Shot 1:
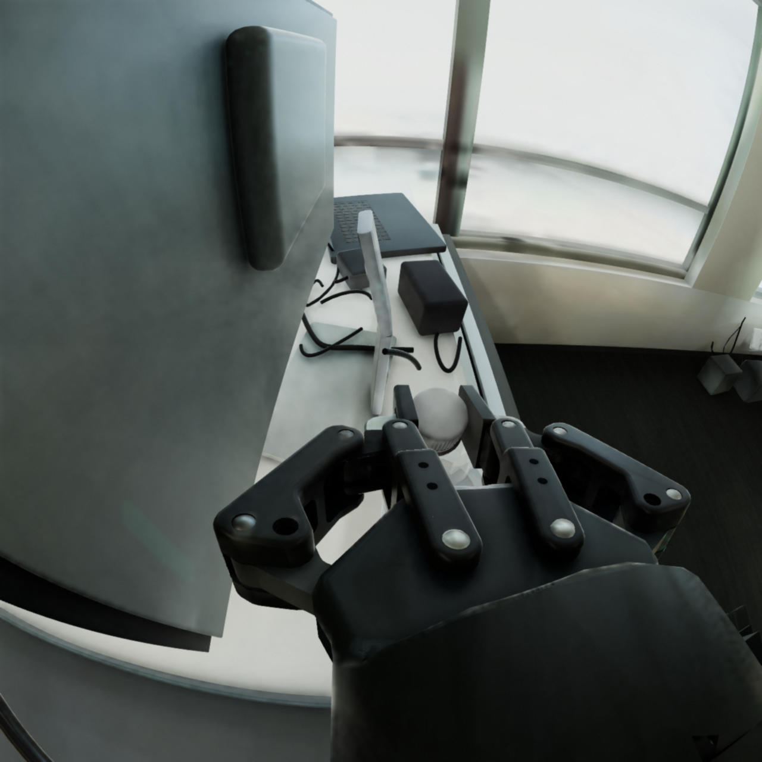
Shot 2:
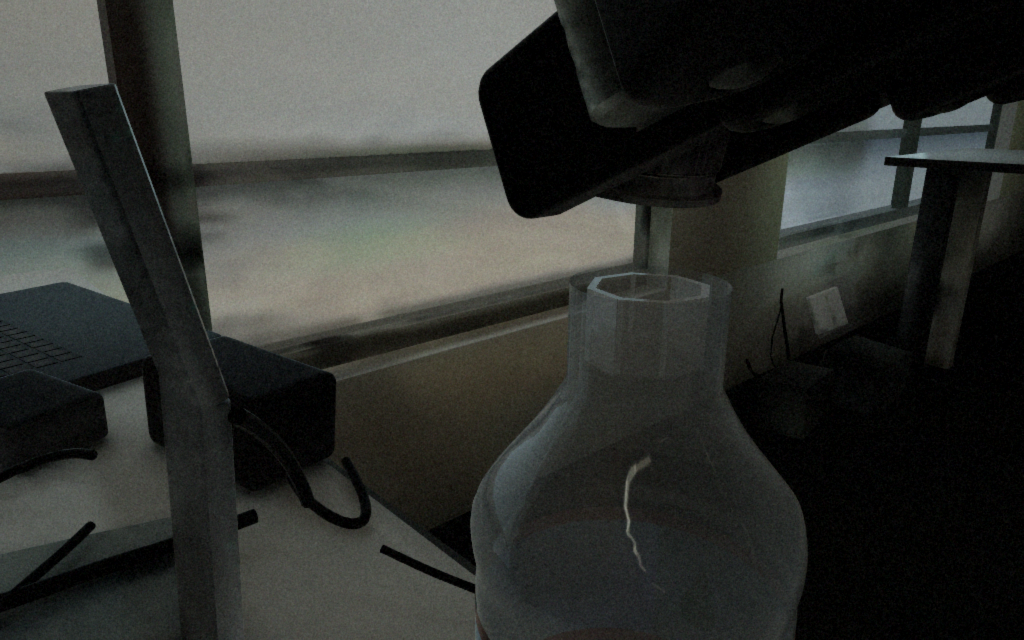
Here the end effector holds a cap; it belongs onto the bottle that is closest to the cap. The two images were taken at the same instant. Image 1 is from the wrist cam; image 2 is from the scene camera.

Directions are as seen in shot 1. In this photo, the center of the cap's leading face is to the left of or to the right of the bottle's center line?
left
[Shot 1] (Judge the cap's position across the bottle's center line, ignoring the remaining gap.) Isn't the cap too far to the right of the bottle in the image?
No
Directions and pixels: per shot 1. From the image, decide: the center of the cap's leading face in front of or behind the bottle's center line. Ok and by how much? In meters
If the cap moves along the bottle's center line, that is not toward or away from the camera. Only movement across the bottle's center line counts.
in front, 0.0074 m
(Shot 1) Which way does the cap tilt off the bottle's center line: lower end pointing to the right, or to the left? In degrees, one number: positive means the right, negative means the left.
-4
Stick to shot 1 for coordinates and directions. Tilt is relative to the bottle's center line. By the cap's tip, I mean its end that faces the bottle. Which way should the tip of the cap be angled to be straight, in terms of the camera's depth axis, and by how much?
Toward the camera, 10°
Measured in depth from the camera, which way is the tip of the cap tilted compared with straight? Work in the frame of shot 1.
Away from the camera
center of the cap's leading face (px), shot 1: (433, 428)
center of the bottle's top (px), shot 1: (449, 444)
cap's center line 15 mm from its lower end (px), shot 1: (439, 413)
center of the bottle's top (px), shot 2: (649, 286)
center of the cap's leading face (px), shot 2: (627, 183)
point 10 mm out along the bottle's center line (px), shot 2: (652, 228)
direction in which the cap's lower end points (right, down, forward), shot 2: [-0.13, 0.90, 0.41]
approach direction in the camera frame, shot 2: [-0.01, 0.96, 0.29]
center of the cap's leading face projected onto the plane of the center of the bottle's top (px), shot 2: (621, 302)
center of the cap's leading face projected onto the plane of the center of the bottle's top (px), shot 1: (427, 450)
